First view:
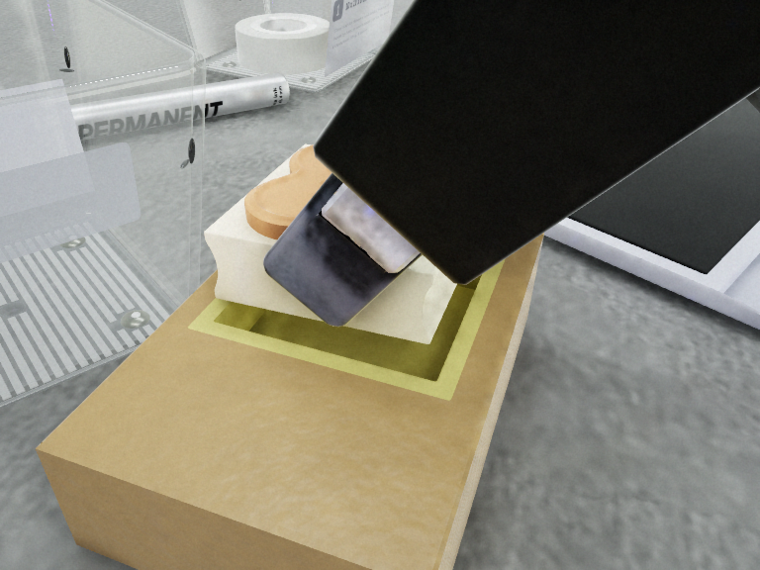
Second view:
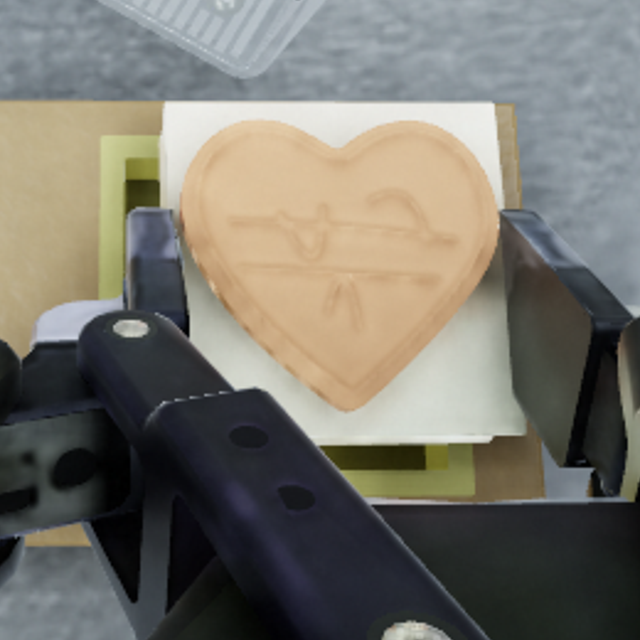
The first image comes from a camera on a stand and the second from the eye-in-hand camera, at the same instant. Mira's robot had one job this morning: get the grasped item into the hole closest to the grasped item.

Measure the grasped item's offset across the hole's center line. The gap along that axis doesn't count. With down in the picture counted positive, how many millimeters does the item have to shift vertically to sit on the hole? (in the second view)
3.5 mm

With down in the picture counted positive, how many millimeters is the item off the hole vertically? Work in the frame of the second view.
-3.5 mm

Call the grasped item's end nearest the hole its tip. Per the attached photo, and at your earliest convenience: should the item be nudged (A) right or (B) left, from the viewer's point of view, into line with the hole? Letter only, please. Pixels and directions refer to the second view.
B

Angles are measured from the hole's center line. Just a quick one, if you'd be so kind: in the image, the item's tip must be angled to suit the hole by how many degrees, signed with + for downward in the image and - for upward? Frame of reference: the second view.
-2°
